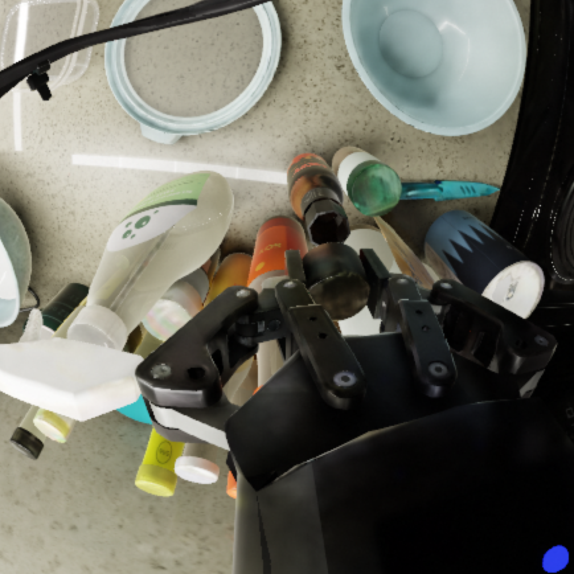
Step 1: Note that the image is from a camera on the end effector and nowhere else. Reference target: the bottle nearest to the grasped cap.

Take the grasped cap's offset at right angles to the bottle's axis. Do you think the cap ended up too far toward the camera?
No
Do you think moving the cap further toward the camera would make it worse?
No
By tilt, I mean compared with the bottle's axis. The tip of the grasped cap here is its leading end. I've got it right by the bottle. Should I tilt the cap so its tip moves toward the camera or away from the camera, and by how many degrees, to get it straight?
Tip away from the camera, 9°
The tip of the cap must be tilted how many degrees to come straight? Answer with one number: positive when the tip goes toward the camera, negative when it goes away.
-9°
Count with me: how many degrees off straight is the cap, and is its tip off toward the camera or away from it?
9 degrees, toward the camera.
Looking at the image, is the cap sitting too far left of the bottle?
Yes
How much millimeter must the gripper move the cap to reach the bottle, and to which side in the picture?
6.0 mm to the right
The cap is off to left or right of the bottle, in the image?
Left
